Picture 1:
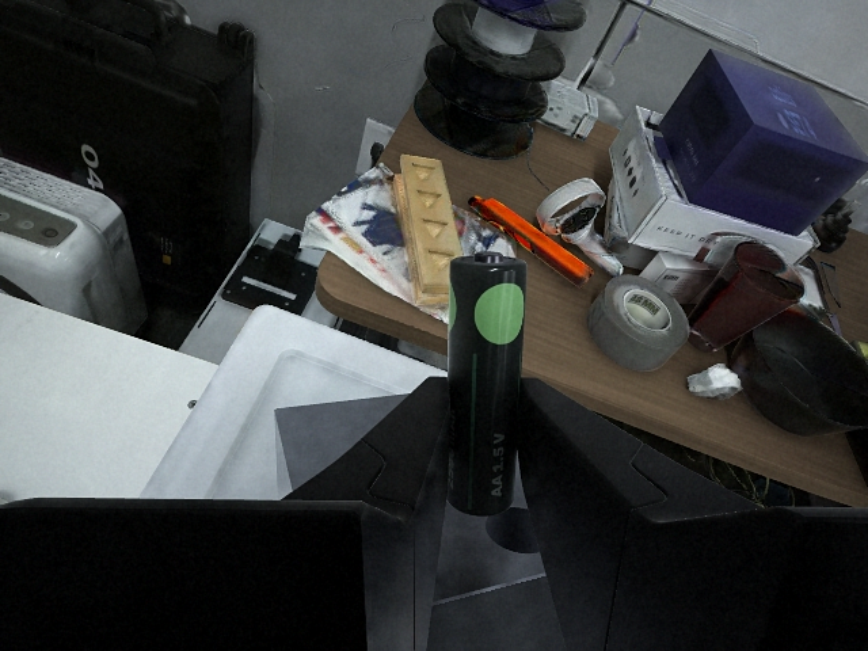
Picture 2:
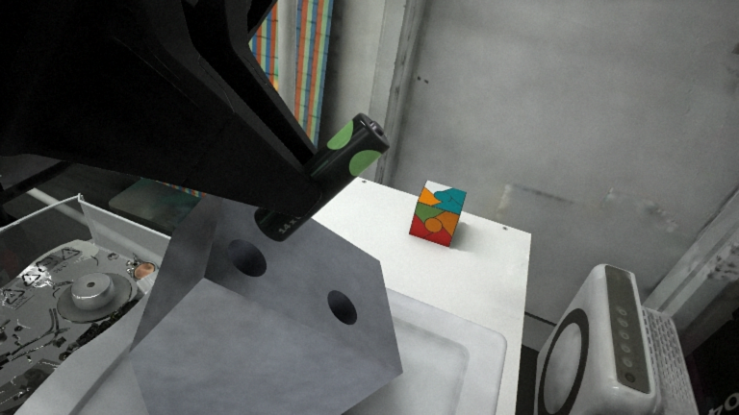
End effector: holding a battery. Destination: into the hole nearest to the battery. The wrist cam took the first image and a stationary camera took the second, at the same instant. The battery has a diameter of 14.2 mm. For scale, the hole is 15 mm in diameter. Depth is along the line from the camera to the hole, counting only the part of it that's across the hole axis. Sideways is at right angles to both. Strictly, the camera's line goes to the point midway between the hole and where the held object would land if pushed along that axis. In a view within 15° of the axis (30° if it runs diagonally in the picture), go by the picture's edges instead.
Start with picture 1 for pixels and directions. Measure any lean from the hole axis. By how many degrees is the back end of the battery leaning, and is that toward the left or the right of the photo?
3°, toward the left.

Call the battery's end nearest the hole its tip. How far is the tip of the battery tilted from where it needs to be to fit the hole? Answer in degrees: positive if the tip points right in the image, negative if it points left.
+3°

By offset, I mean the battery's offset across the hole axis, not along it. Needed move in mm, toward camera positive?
-3 mm

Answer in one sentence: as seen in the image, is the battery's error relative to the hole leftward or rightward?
Its error is leftward.

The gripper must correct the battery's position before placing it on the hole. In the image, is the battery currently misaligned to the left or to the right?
To the left

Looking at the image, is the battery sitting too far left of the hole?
Yes

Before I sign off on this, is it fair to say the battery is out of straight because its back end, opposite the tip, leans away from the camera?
Yes
